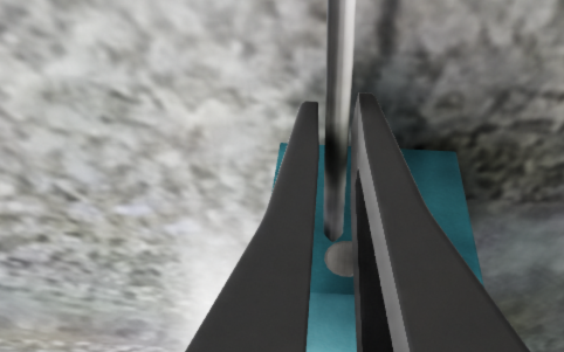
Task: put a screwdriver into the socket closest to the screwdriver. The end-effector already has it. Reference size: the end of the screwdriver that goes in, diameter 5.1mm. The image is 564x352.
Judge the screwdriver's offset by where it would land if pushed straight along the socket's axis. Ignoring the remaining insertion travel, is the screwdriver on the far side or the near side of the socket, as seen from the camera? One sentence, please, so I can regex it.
It is on the far side.
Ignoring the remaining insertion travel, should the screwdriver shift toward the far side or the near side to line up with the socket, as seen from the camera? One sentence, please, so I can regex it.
It should shift toward the near side.
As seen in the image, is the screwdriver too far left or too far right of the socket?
Too far left
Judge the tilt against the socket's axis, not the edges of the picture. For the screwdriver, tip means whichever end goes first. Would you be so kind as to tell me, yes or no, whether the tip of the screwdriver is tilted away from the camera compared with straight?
Yes
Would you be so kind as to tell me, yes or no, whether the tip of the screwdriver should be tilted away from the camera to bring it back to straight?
No
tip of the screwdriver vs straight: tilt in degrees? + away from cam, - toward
+7°
